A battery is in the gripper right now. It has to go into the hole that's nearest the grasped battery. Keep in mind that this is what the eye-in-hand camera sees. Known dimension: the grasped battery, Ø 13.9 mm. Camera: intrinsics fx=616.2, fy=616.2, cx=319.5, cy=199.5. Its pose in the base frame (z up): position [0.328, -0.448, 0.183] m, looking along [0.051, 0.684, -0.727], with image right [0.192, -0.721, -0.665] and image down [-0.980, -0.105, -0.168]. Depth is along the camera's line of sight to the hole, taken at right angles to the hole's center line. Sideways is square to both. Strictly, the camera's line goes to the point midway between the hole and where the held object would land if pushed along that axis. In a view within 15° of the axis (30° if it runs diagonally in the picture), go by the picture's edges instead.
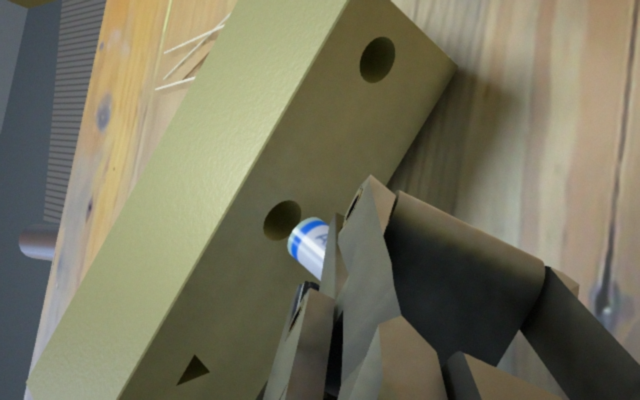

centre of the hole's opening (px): (282, 220)
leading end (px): (305, 236)
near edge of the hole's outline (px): (270, 210)
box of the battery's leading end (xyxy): [286, 216, 323, 256]
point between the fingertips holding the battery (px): (348, 275)
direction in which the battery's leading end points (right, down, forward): [-0.61, -0.46, 0.65]
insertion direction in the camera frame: [-0.60, -0.45, 0.66]
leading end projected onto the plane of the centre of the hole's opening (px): (278, 214)
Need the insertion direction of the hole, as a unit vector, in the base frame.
[0.36, 0.93, 0.00]
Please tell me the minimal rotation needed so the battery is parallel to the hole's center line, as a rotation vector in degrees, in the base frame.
[-1, 0, 0]
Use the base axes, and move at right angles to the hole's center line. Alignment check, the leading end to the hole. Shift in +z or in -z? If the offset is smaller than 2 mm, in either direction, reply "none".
-z
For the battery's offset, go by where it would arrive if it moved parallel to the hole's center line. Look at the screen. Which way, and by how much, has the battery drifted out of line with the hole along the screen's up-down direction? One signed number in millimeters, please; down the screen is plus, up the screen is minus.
-1 mm
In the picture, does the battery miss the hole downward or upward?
It misses upward in the picture.
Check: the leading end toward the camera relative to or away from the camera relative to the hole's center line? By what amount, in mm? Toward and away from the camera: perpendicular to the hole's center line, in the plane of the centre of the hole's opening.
toward, 3 mm
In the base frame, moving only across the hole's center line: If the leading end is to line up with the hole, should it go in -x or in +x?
-x
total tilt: 1°
